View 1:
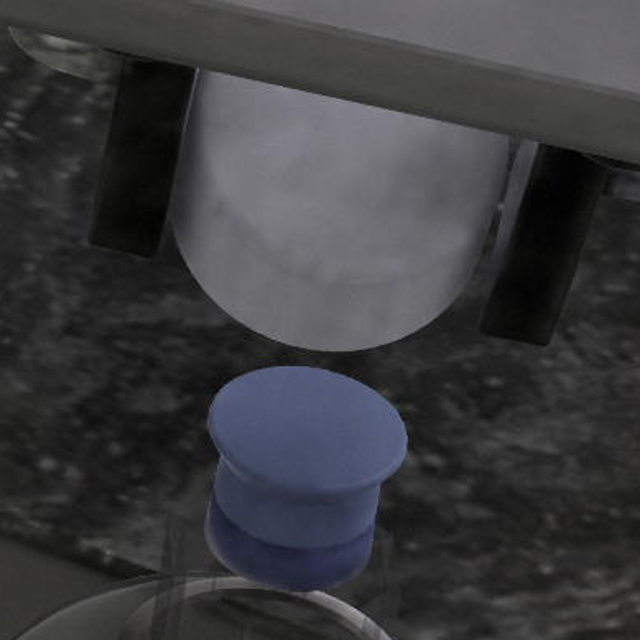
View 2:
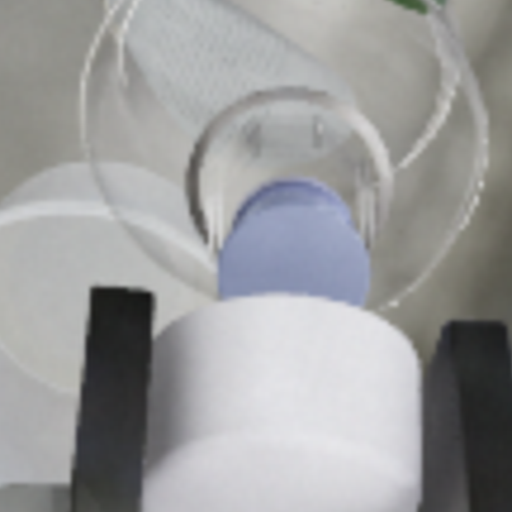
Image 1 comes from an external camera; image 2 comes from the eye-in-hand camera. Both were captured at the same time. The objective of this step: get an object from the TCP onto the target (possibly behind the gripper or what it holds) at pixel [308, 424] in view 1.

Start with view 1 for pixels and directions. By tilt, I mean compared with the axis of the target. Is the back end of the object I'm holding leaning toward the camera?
Yes.

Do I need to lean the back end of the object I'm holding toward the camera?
No.

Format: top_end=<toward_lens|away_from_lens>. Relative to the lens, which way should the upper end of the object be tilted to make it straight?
top_end=away_from_lens

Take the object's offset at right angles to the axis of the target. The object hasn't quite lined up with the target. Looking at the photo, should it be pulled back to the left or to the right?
It should be pulled back to the right.
